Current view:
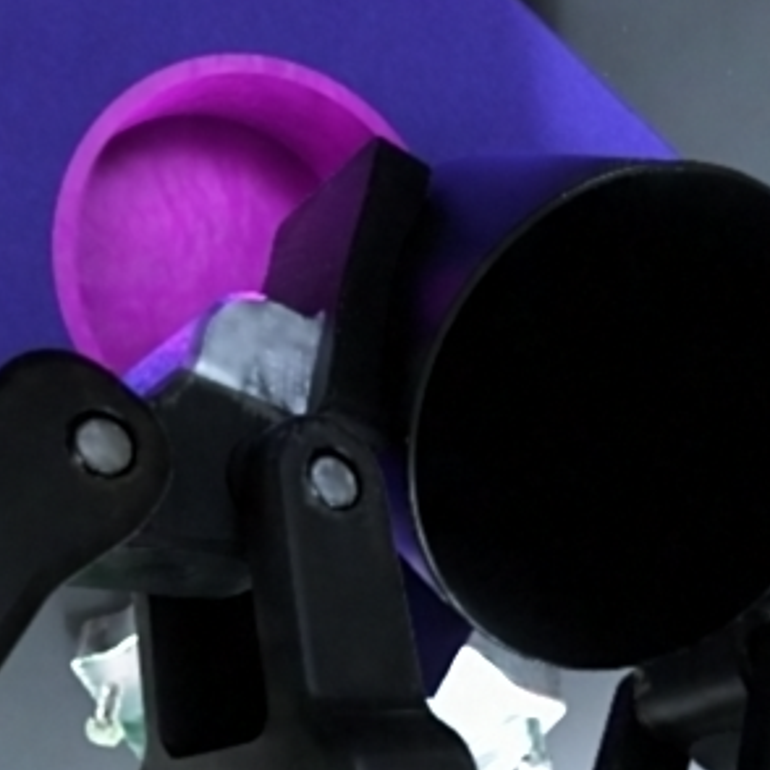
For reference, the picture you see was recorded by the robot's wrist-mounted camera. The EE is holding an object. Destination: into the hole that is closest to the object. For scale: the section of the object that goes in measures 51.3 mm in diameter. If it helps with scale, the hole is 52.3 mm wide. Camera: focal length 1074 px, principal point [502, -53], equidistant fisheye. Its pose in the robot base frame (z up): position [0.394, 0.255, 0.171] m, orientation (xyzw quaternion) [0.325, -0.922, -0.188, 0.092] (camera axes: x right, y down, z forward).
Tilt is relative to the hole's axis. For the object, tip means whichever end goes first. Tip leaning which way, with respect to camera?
Away from the camera.
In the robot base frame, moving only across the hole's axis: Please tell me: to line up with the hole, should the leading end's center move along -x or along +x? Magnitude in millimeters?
26.1 mm +x
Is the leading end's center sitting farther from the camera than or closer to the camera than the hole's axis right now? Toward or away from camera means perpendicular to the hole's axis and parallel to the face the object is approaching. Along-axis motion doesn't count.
farther
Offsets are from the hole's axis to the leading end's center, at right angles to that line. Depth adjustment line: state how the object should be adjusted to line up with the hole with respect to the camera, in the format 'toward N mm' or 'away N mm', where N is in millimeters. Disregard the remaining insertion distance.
toward 21.1 mm
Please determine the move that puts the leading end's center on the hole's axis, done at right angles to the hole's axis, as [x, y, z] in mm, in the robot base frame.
[26.1, 1.1, 1.7]
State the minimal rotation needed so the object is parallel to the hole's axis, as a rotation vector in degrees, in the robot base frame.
[19, 0, 0]
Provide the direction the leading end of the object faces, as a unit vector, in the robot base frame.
[0.00, 0.62, -0.78]
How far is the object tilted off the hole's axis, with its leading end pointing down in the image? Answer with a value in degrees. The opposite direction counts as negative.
-14.0
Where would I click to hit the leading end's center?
[447, 329]
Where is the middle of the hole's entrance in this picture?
[264, 258]
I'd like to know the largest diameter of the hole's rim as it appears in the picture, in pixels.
388
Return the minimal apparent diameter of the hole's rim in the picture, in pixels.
350
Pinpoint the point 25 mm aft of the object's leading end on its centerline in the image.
[530, 368]
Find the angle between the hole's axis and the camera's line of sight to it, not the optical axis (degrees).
23.6
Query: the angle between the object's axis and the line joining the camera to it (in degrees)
25.5
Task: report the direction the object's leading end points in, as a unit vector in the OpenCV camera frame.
[-0.43, 0.13, 0.89]
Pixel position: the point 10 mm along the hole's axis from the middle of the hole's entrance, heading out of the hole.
[294, 247]
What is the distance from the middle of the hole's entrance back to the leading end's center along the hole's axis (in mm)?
5.9
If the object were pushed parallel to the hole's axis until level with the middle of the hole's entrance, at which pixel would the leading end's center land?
[426, 333]
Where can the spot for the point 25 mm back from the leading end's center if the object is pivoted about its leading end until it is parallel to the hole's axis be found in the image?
[556, 307]
